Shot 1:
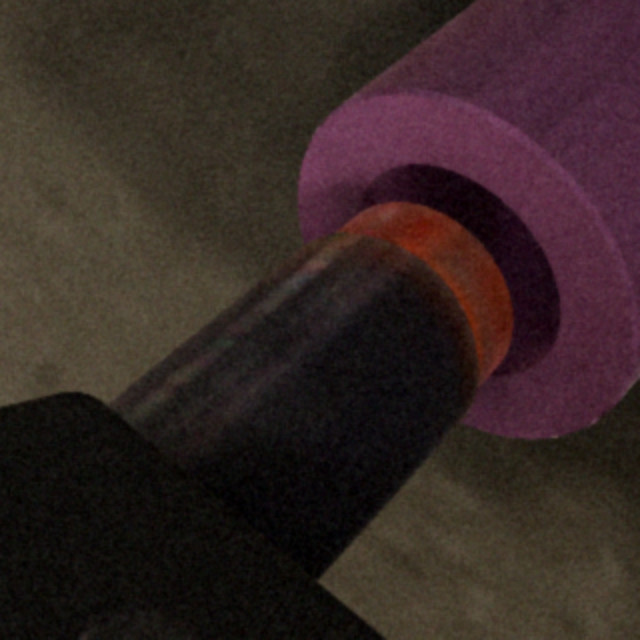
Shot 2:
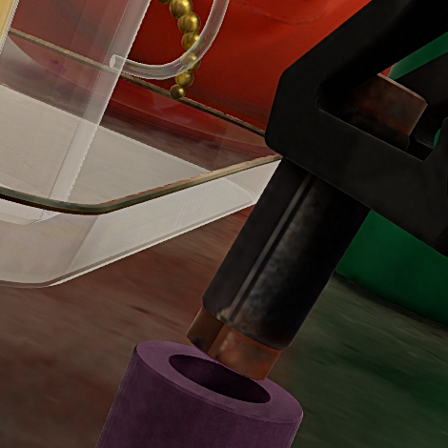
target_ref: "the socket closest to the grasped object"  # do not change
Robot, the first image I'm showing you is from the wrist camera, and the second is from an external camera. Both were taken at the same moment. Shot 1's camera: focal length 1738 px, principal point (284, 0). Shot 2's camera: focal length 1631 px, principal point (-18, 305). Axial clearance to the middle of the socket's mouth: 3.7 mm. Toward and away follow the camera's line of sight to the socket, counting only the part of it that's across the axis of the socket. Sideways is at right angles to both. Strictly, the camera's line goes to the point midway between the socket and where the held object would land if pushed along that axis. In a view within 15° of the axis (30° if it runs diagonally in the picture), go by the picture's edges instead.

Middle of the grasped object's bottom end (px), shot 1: (423, 292)
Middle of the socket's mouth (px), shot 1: (454, 271)
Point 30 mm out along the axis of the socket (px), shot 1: (221, 492)
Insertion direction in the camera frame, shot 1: [0.61, -0.41, 0.68]
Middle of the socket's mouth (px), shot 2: (219, 378)
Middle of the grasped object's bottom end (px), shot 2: (223, 359)
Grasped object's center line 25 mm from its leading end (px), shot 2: (293, 240)
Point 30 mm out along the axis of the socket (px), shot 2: (281, 227)
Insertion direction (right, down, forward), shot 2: [-0.33, 0.91, 0.26]
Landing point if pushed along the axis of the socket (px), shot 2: (216, 377)
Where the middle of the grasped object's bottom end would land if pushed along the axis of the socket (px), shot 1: (448, 269)
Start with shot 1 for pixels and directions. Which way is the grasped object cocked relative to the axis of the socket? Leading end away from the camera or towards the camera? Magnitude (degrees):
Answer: 9° away
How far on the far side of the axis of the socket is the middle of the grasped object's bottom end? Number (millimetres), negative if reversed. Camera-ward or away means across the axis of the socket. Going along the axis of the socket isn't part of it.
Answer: +0.4
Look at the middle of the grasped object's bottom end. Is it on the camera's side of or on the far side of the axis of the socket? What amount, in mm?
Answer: 0.4 mm to the far side
